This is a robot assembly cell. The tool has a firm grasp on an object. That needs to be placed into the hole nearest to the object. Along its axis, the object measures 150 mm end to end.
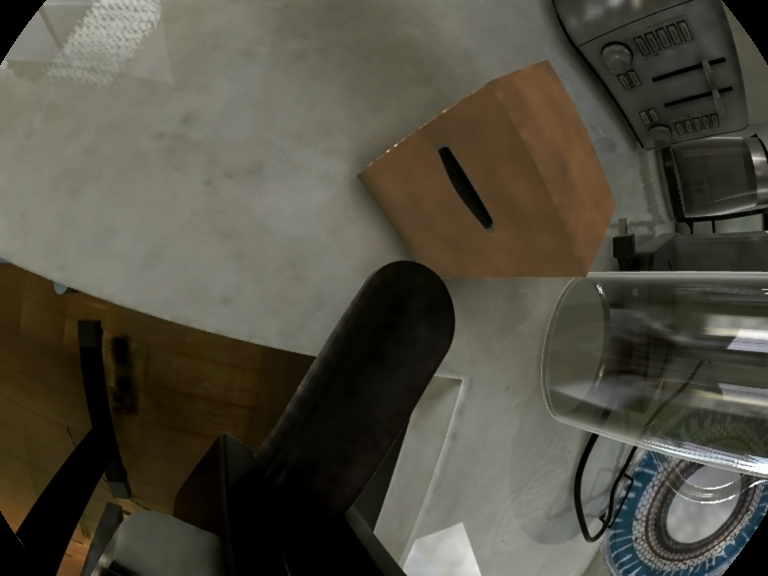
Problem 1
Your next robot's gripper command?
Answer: Swing the object's tail end 12° toward the top of the picture and 2° to the far side, pivoting on its leading end. Move the object 10.3 mm toward the top of the picture and 1.9 mm to the far side. Then guide it straight in.
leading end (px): (434, 276)
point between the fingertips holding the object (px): (264, 499)
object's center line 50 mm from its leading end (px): (308, 478)
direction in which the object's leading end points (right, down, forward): [0.51, -0.77, 0.37]
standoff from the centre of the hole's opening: 26.6 mm
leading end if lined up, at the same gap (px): (400, 245)
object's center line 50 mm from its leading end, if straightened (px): (264, 442)
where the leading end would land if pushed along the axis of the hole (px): (494, 214)
